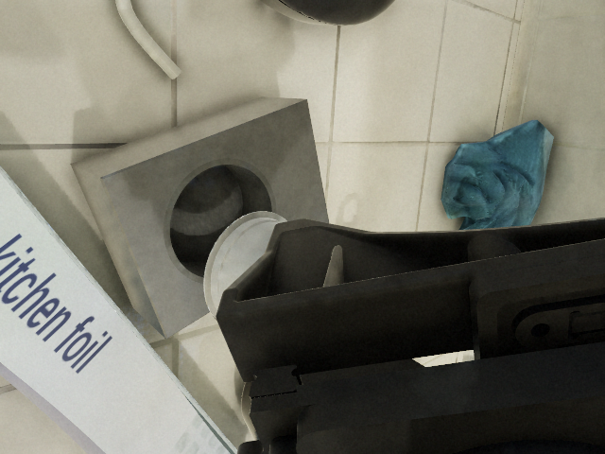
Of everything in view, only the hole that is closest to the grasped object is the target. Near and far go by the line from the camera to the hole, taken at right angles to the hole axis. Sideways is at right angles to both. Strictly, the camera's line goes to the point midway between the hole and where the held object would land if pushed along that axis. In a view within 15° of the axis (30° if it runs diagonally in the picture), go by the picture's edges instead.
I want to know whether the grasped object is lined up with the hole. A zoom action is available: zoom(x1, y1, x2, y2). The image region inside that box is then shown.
zoom(100, 130, 360, 390)
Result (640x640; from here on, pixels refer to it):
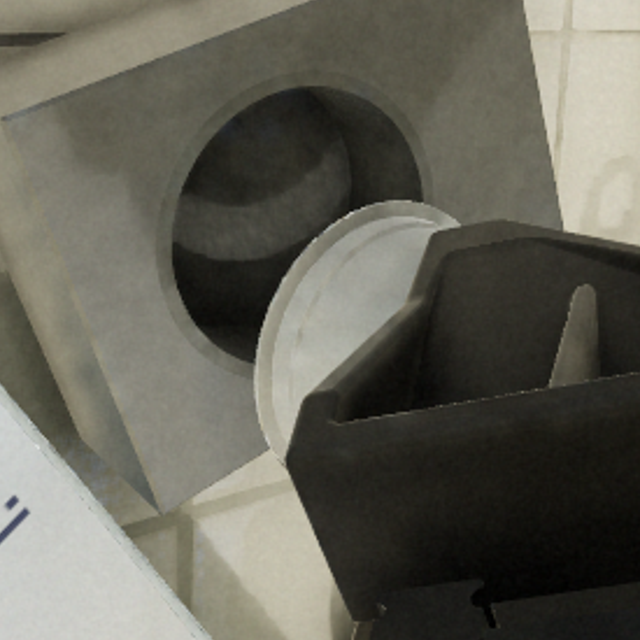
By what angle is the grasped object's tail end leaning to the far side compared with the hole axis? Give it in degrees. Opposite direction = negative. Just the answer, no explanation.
+2
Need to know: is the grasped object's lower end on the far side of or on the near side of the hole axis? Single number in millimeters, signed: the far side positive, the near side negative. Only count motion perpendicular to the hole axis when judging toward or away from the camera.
-0.5
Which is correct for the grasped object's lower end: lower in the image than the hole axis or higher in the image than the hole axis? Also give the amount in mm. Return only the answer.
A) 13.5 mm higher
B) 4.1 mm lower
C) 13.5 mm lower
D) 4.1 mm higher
C
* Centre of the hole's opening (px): (307, 229)
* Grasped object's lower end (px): (383, 349)
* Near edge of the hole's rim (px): (190, 169)
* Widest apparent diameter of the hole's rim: 289 px
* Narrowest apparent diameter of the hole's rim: 240 px
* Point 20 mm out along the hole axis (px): (364, 254)
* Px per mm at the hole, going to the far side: 4.3
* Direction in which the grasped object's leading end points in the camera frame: [-0.70, -0.18, 0.69]
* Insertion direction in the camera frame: [-0.65, -0.24, 0.72]
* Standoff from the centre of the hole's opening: 36.9 mm
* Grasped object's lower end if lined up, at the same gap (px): (420, 279)
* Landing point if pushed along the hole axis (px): (274, 291)
